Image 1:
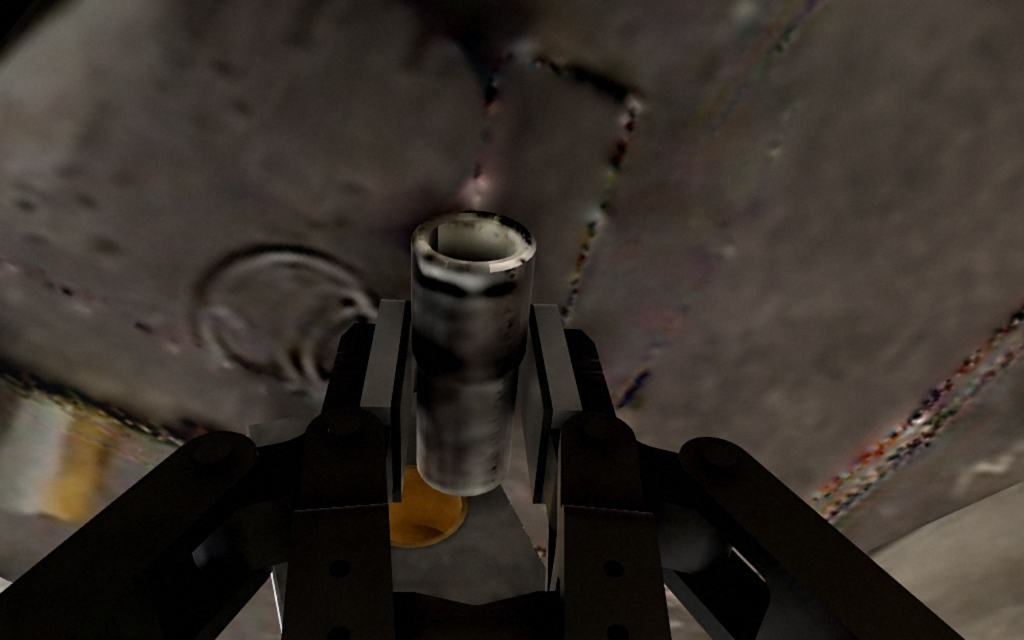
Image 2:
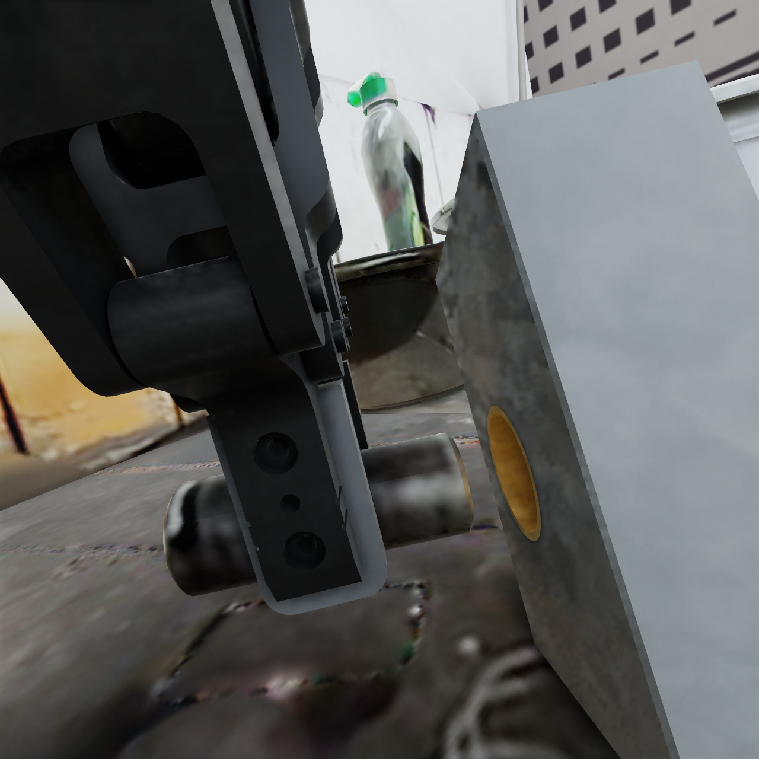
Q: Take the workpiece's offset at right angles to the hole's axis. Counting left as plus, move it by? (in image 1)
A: 11.2 mm
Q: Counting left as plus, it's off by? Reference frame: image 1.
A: -11.2 mm
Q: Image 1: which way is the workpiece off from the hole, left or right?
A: right
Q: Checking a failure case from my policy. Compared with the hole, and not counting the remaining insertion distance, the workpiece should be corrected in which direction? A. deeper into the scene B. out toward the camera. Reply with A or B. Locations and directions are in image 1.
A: B
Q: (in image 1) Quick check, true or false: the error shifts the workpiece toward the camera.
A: False
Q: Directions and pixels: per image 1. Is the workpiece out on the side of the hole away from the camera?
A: Yes
